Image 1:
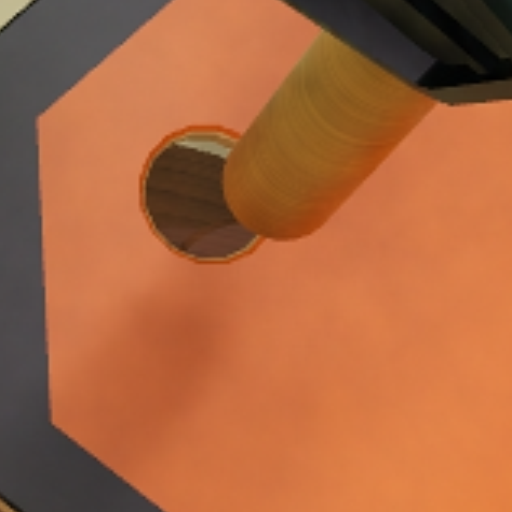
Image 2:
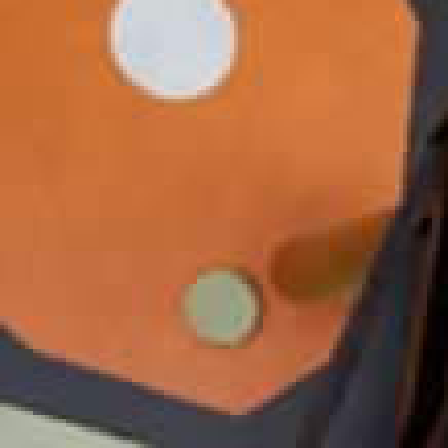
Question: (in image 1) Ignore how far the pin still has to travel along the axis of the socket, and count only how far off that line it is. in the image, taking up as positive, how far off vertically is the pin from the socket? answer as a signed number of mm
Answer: -4.6 mm

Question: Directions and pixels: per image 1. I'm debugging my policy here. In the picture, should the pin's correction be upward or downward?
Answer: Upward

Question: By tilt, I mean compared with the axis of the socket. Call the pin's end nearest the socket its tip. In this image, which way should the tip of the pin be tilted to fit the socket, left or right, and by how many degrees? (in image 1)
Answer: Left, 5 degrees

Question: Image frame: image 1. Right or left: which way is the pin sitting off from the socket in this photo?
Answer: left

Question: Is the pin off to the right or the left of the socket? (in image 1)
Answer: It's off to the left.
